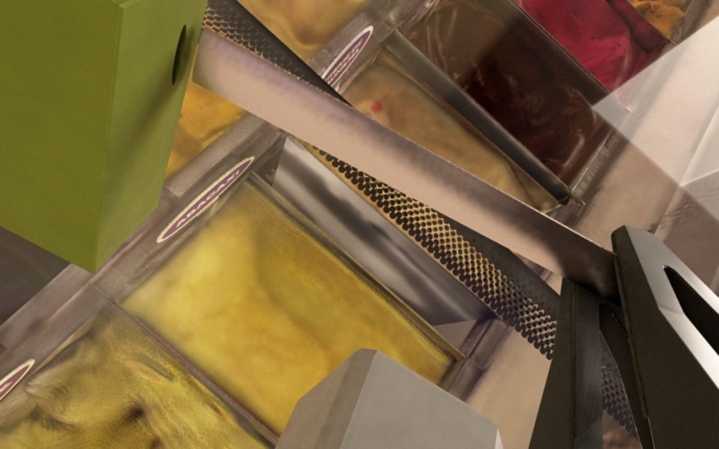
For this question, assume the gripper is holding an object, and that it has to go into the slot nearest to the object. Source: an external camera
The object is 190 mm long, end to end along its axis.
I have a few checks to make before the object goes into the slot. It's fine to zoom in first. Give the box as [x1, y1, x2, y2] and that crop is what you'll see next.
[130, 0, 420, 290]
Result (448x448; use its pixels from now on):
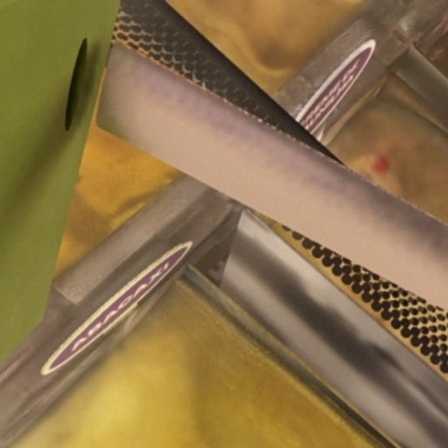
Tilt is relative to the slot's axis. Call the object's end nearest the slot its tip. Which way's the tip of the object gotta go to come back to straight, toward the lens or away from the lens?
Away
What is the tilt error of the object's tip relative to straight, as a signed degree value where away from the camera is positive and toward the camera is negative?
-4°
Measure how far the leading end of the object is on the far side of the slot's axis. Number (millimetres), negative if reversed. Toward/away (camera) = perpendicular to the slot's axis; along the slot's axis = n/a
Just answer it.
4
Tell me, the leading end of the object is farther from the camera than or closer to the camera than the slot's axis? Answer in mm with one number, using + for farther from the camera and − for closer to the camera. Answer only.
4
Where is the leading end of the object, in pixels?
x=105, y=84
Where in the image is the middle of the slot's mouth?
x=75, y=86
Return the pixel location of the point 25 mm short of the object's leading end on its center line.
x=249, y=162
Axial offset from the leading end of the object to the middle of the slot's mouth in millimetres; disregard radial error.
2 mm
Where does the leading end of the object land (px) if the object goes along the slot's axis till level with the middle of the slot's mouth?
x=92, y=76
